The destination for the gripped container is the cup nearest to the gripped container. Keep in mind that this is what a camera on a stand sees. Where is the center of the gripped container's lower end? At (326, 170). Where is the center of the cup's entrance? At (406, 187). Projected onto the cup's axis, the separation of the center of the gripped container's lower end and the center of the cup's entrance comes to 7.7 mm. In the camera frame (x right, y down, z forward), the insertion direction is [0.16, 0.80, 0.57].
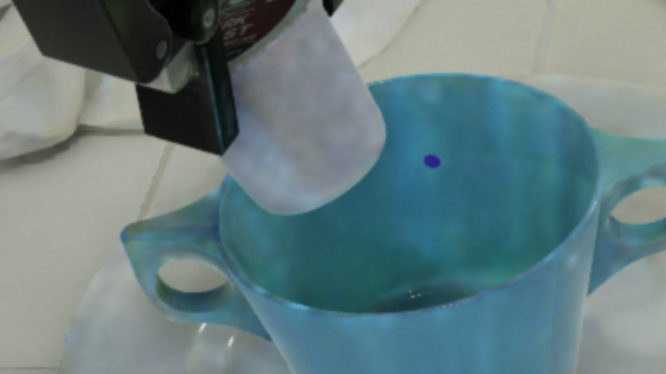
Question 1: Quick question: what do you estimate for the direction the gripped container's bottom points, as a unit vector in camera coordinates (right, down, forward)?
[0.50, 0.76, 0.42]

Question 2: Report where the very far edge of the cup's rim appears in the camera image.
(381, 82)

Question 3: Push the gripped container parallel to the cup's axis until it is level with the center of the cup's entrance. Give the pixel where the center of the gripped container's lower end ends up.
(332, 195)

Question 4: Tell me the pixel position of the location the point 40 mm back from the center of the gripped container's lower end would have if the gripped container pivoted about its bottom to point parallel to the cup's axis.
(296, 36)

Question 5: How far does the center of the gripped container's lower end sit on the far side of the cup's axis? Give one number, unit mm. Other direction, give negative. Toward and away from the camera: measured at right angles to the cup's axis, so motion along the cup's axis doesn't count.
3

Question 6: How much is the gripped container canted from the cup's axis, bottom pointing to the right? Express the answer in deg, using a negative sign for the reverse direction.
20

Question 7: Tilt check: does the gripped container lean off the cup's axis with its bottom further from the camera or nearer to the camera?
Nearer

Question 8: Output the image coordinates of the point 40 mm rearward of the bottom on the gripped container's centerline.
(240, 44)

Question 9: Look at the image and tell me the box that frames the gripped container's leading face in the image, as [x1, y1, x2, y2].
[264, 123, 389, 219]

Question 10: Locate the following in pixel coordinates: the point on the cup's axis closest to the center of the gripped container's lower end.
(401, 162)
